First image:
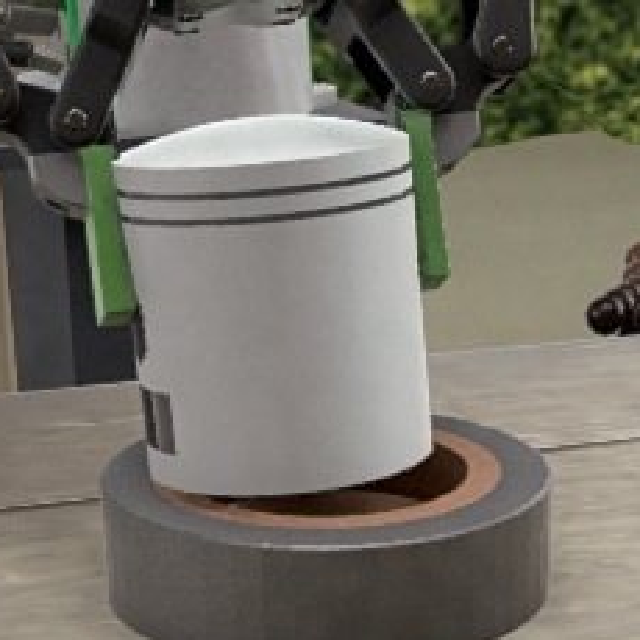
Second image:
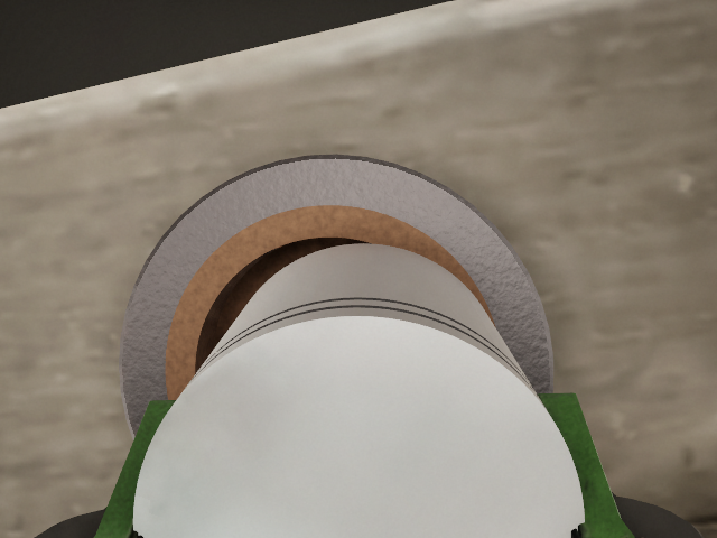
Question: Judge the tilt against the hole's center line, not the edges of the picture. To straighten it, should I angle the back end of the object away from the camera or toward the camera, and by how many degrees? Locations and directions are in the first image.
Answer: Toward the camera, 4 degrees
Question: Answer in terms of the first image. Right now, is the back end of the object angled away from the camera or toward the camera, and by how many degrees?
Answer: Away from the camera, 4 degrees
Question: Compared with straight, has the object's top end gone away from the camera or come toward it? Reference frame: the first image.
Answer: Away
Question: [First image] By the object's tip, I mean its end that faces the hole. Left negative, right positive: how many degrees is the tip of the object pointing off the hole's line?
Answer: 4°
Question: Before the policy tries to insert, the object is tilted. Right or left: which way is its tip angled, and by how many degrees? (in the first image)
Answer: Right, 4 degrees
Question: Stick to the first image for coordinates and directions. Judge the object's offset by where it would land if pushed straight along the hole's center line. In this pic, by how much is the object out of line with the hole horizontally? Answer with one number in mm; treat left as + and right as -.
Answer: +8.6 mm
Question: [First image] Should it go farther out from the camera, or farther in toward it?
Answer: Farther out from the camera, 0.7 mm.
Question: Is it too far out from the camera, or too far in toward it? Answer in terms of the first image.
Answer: Too far in toward the camera, 0.7 mm.
